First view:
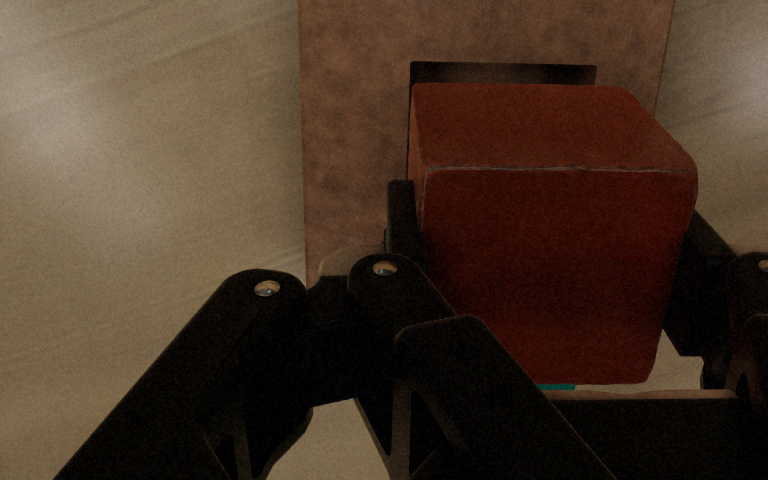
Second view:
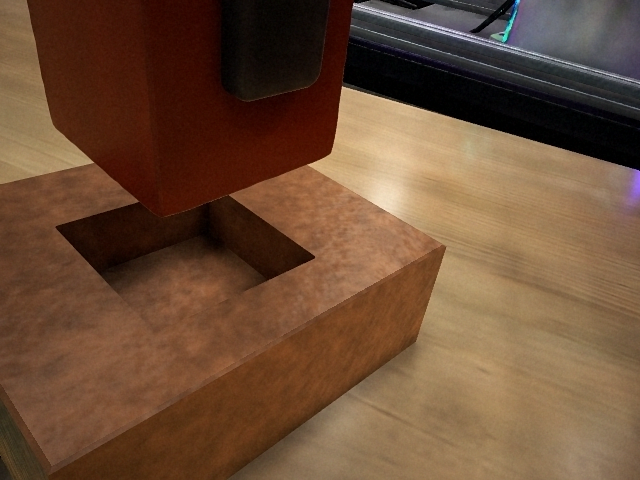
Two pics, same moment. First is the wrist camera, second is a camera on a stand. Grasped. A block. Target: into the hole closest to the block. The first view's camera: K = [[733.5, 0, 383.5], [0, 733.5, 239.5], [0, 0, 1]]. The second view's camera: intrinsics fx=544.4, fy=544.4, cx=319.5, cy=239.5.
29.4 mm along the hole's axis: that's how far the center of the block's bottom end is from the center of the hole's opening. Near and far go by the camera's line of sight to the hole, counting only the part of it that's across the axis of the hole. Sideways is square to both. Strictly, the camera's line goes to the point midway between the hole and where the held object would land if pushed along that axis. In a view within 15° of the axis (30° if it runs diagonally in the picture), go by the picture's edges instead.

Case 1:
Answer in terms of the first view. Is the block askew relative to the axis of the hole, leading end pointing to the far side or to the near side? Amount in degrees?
near side, 3.9 degrees

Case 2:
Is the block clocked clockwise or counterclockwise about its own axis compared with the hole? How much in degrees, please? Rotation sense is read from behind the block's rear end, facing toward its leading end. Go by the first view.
0.0 degrees

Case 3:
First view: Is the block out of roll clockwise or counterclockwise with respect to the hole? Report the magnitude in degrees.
0.0 degrees

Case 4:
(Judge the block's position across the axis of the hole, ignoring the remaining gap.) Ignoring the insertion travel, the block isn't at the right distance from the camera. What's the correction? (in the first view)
Move it farther from the camera.

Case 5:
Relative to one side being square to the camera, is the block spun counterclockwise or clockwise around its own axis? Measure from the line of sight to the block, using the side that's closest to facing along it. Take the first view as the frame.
clockwise
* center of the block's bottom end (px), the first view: [507, 179]
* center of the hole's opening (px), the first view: [495, 151]
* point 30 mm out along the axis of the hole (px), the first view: [510, 189]
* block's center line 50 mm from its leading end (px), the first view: [547, 286]
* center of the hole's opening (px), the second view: [187, 242]
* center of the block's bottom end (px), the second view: [194, 141]
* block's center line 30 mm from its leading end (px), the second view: [189, 18]
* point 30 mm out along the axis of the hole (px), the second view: [187, 142]
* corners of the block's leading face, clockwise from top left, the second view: [50, 126], [216, 87], [333, 156], [160, 223]
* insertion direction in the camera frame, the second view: [-0.14, 0.82, 0.55]
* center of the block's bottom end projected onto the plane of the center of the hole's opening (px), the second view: [193, 237]
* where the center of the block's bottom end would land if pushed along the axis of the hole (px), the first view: [492, 143]

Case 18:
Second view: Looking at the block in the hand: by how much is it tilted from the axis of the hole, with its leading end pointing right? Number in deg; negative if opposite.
+2.3

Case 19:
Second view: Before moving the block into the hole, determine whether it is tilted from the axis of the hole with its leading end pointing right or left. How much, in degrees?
right, 2.3 degrees
